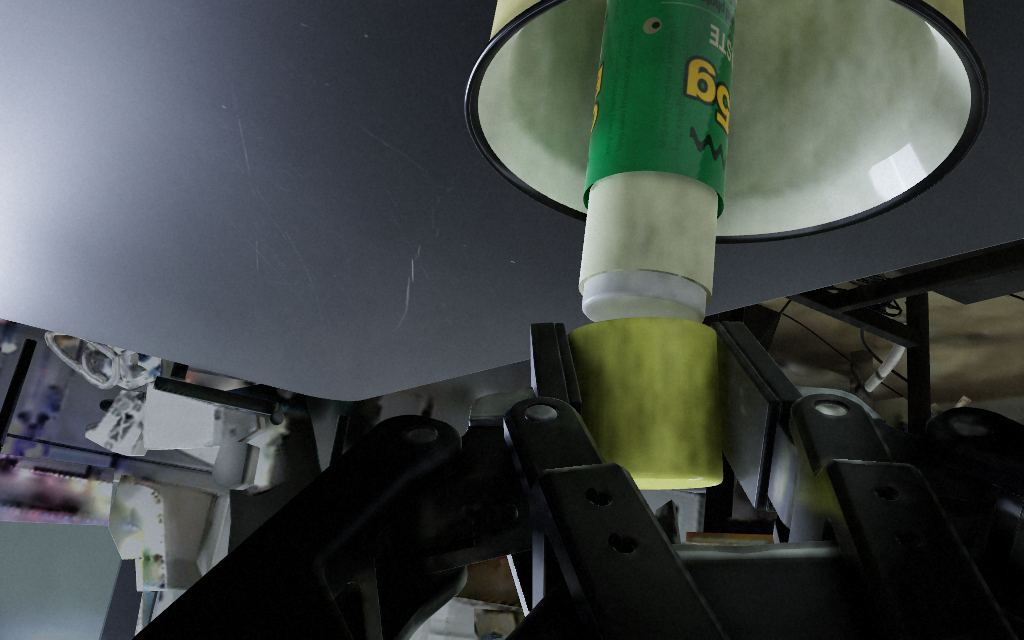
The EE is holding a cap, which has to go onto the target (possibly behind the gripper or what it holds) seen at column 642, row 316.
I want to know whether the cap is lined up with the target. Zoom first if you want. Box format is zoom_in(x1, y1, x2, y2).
zoom_in(410, 220, 750, 560)
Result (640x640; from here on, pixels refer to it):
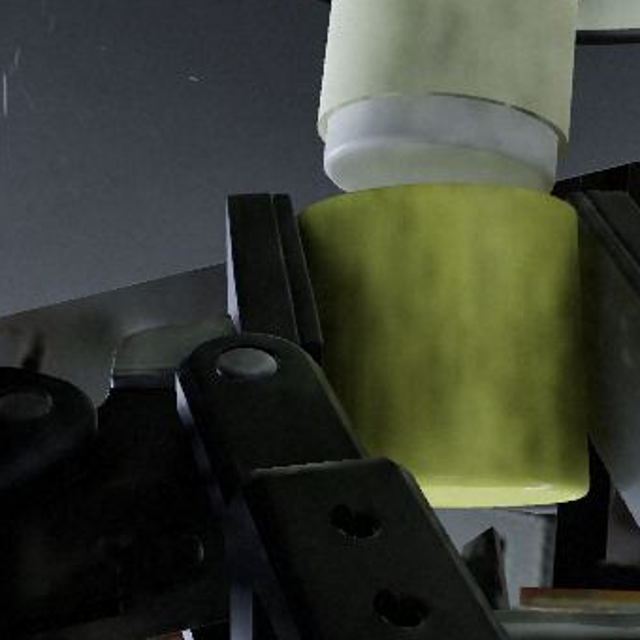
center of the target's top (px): x=436, y=182
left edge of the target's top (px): x=321, y=171
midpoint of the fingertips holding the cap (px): x=421, y=274
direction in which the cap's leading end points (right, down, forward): [0.01, -0.96, 0.27]
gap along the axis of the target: 3.5 mm
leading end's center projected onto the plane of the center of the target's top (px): x=436, y=189
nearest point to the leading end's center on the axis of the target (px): x=433, y=212
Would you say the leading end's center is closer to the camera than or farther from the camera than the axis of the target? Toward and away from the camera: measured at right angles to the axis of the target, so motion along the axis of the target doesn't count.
farther
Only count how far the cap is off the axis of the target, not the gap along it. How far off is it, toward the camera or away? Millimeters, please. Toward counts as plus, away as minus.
-2.4 mm
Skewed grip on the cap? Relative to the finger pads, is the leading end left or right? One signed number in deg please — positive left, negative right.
-2
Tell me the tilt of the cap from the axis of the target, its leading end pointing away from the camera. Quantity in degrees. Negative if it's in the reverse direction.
-3
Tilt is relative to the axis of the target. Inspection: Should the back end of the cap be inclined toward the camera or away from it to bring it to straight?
The back end should be inclined 3° toward the camera.
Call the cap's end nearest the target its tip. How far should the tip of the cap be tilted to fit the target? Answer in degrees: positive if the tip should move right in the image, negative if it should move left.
+7°
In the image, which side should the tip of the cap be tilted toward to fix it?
Right
